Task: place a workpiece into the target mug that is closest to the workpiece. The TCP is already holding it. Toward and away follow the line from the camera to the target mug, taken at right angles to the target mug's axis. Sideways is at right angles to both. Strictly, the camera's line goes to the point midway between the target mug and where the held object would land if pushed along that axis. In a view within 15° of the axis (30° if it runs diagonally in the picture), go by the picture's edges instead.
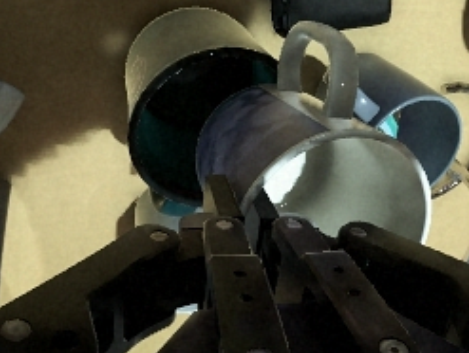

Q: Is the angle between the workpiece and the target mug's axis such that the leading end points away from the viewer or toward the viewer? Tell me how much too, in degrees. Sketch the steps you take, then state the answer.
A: Leading end at (266, 155)
50 mm back along its center line: (299, 192)
If it were straight, that would be at (300, 218)
The difference has a component of 21.1 px toward the viewer
At about 1.6 px/mm, that's 21.1 / 1.6 = 13.2 mm
Its back end leans asin(13.2 / 50) = 15° that way, so its leading end points away from the viewer
Answer: Away, 15 degrees
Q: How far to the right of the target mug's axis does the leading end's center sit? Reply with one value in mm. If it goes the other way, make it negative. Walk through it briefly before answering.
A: Leading end at (266, 155), target mug at (222, 137)
Gap along the axis ≈ 22.4 mm
Pushed straight in, it lands at (254, 132)
Its miss has a component of 30.2 px to the right
Scale that way ≈ 1.81 px/mm
Offset = 30.2 / 1.81 = 16.7 mm
Answer: +16.7
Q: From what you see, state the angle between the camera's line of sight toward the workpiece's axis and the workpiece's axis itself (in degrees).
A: 25 degrees
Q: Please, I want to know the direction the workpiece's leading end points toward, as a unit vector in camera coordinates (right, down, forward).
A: [-0.07, -0.29, 0.96]
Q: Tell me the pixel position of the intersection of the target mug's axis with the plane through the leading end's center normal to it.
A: (232, 160)
